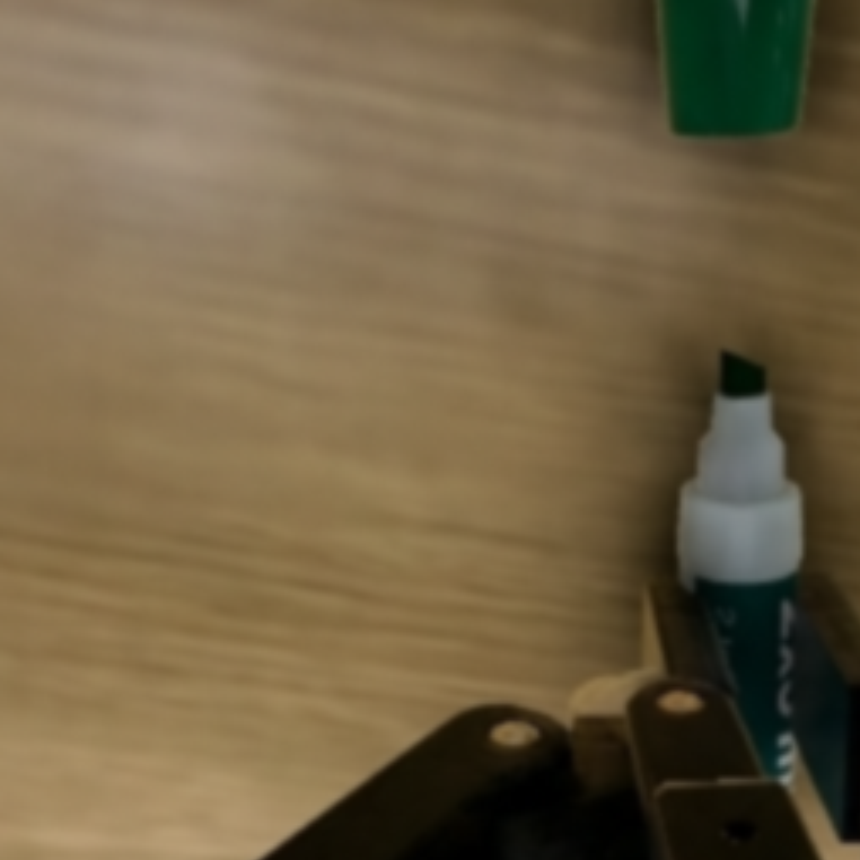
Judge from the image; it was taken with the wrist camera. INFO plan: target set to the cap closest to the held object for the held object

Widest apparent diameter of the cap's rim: 115 px
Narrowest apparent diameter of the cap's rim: 12 px
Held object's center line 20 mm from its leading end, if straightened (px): (734, 489)
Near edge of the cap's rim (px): (733, 136)
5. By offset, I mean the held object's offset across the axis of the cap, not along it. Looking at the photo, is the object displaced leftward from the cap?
No
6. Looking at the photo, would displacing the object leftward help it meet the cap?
Yes
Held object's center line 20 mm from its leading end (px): (733, 493)
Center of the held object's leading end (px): (736, 349)
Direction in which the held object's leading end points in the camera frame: [-0.05, -0.94, -0.33]
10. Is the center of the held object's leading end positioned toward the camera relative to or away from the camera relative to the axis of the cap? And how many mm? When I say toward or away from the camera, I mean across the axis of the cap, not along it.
Hard to tell from this view: probably between 11.0 mm toward and 5.0 mm away. A closer look or another angle would help.
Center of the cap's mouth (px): (733, 129)
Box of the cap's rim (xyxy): [676, 123, 791, 136]
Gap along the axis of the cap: 27.9 mm
